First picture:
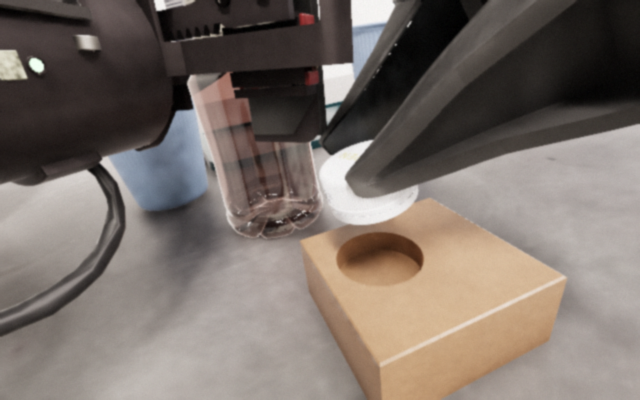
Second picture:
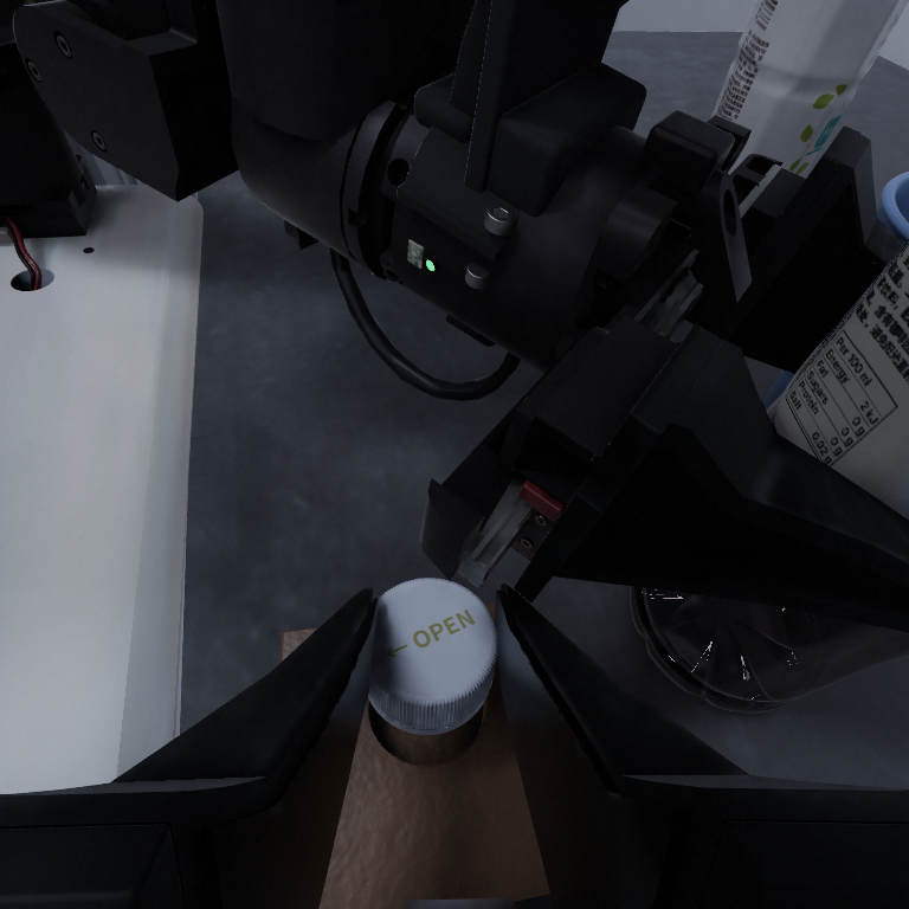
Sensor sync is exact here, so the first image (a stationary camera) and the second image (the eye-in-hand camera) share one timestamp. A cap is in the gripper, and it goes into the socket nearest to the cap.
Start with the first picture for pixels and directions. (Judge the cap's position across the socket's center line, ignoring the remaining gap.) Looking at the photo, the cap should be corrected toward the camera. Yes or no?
No
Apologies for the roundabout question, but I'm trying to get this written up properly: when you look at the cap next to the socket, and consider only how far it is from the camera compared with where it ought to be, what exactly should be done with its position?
Move it farther from the camera
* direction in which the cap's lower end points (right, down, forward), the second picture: [-0.06, 0.75, 0.66]
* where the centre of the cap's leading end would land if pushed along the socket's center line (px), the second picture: (425, 692)
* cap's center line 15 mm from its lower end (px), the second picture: (429, 633)
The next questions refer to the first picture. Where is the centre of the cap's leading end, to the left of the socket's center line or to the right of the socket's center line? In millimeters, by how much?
left, 0.8 mm
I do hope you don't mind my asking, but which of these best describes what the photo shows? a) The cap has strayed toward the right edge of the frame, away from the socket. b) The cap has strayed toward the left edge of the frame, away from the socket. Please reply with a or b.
b
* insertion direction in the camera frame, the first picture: [0.13, 0.88, 0.46]
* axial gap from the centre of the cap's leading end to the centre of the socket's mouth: 25.6 mm
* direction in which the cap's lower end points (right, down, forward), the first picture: [0.32, 0.82, 0.48]
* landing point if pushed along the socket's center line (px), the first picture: (376, 257)
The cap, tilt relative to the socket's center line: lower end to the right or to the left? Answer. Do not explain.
right
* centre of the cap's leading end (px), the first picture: (373, 197)
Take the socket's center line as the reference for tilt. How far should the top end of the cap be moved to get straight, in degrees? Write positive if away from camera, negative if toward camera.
+4°
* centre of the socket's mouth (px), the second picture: (427, 696)
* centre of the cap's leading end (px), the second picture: (428, 667)
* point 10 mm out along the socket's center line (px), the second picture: (428, 687)
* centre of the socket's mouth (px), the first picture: (378, 256)
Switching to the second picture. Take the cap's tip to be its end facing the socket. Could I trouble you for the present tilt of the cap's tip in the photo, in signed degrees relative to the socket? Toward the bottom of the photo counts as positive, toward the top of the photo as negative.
+12°
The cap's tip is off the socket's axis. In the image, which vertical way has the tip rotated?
Down
